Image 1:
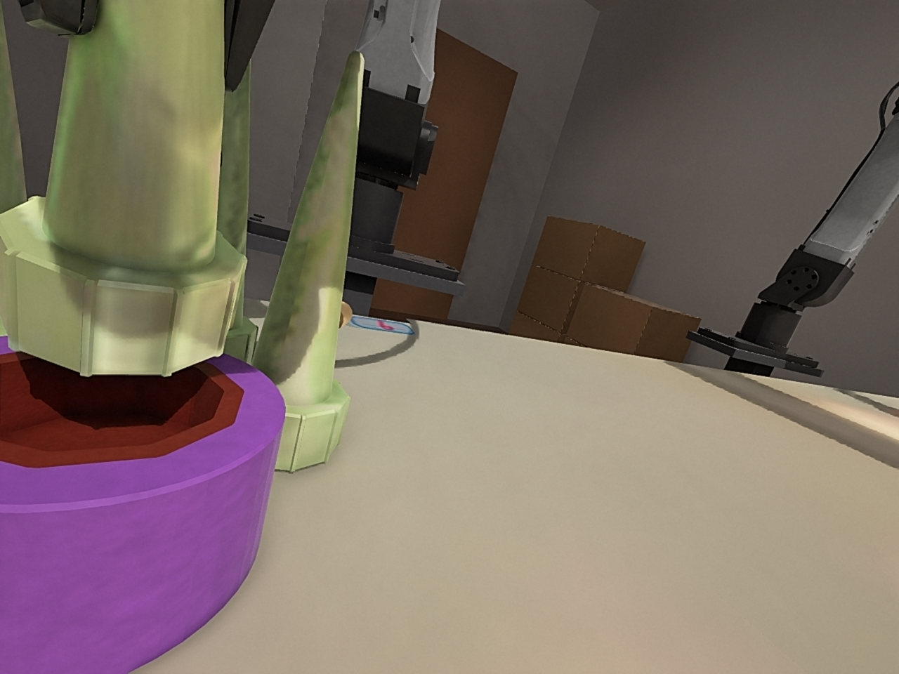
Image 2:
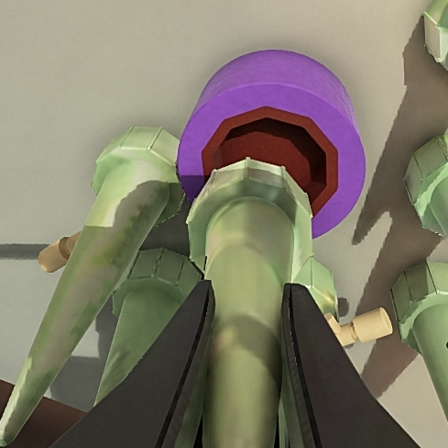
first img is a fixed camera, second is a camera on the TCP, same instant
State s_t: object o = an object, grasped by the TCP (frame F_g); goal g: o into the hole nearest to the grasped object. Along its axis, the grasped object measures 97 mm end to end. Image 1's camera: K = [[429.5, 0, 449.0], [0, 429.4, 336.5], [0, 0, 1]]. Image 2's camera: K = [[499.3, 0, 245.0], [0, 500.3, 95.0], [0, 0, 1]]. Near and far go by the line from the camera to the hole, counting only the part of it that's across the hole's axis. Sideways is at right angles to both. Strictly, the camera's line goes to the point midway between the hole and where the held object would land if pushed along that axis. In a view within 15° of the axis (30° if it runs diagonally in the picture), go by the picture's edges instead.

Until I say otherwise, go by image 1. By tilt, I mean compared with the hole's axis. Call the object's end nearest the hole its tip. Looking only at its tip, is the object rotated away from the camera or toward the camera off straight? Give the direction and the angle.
Away from the camera, 14°

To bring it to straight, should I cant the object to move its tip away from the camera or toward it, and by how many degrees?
Tip toward the camera, 14°

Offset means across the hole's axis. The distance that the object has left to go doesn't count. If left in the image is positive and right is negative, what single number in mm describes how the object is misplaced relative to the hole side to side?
-2.0 mm

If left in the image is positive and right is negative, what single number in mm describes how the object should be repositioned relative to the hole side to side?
+2.0 mm

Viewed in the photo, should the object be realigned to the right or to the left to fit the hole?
Left

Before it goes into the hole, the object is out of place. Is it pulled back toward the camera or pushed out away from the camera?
Pushed out

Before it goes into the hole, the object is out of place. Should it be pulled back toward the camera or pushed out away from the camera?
Pulled back
